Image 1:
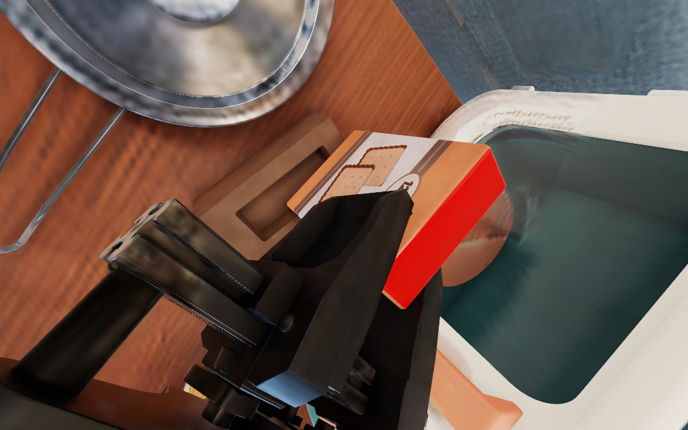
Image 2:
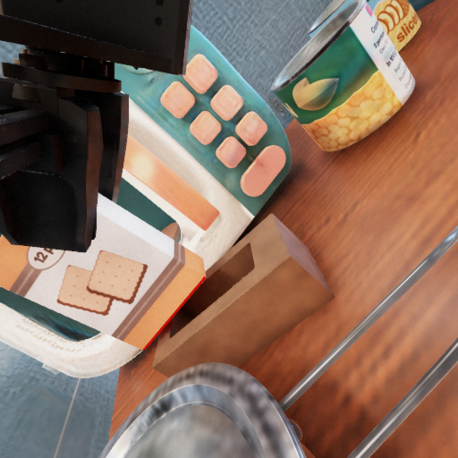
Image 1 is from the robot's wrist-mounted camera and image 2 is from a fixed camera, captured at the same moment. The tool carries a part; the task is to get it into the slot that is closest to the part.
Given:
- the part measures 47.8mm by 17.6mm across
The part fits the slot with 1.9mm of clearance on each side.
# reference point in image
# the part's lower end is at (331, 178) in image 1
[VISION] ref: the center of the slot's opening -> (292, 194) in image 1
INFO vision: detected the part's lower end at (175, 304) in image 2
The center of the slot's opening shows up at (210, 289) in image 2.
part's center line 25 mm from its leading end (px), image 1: (357, 189)
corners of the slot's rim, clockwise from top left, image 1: (233, 213), (323, 144), (344, 178), (263, 242)
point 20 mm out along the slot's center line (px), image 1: (305, 211)
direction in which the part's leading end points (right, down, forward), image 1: [-0.46, -0.30, 0.83]
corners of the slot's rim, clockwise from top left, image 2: (175, 306), (249, 241), (255, 268), (169, 339)
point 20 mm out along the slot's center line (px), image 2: (175, 263)
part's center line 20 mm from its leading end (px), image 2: (138, 284)
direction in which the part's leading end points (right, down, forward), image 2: [0.77, 0.54, 0.36]
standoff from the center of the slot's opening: 4.2 mm
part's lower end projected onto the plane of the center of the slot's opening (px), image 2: (182, 309)
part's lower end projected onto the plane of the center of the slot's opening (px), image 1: (328, 175)
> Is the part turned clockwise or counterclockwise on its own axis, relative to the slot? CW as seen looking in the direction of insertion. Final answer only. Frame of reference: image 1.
counterclockwise
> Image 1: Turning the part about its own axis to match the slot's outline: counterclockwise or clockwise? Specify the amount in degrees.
7.2° clockwise
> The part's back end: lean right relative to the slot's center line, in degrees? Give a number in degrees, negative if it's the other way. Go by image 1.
2.7
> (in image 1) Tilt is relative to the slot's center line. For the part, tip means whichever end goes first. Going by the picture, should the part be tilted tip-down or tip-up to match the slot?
tip-up
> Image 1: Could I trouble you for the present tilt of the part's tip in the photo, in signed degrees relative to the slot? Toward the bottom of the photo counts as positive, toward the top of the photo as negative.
+5.6°
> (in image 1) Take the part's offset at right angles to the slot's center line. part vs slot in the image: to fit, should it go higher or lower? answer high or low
low
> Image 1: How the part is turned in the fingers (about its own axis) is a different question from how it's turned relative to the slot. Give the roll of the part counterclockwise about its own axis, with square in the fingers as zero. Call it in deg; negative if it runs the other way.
6.1
